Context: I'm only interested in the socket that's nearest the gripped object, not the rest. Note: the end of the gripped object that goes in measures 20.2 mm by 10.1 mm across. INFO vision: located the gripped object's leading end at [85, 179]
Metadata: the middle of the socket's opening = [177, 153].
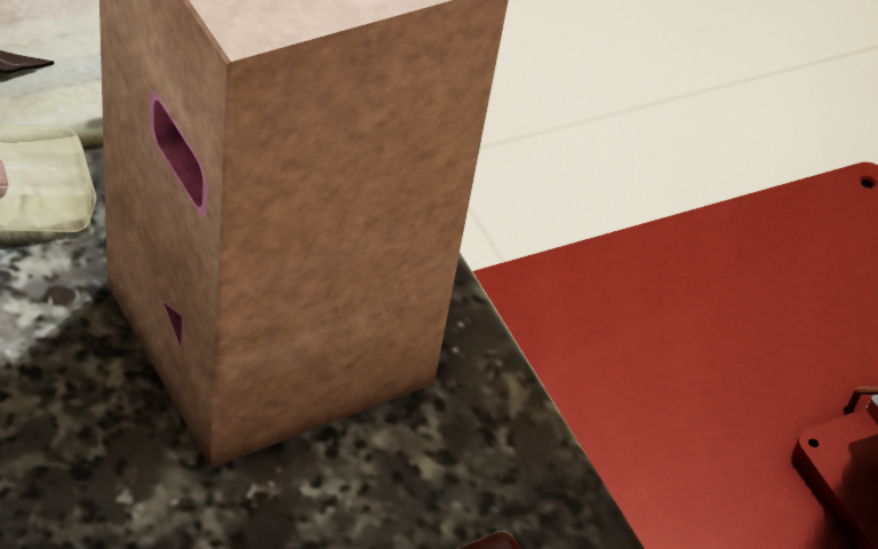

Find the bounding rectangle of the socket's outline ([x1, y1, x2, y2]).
[153, 92, 203, 214]
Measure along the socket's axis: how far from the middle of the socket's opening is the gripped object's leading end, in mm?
18.6 mm
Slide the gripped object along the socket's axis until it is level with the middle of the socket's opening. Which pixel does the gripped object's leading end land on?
[181, 150]
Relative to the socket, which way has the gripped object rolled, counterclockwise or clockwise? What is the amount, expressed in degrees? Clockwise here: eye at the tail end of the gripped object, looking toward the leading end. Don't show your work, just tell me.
0°
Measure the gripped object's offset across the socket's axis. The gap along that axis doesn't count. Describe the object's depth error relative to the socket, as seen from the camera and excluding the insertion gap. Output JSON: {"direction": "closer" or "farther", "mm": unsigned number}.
{"direction": "closer", "mm": 2.7}
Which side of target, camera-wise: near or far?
Near.
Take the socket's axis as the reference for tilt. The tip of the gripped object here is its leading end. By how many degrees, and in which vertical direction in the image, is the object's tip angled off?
18° down
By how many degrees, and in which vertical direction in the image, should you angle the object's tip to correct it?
18° up
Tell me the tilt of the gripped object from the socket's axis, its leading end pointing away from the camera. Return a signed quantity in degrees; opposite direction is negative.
4
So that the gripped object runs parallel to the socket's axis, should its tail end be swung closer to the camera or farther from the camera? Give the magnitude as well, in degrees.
4° farther
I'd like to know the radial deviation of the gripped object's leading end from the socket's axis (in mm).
2.7
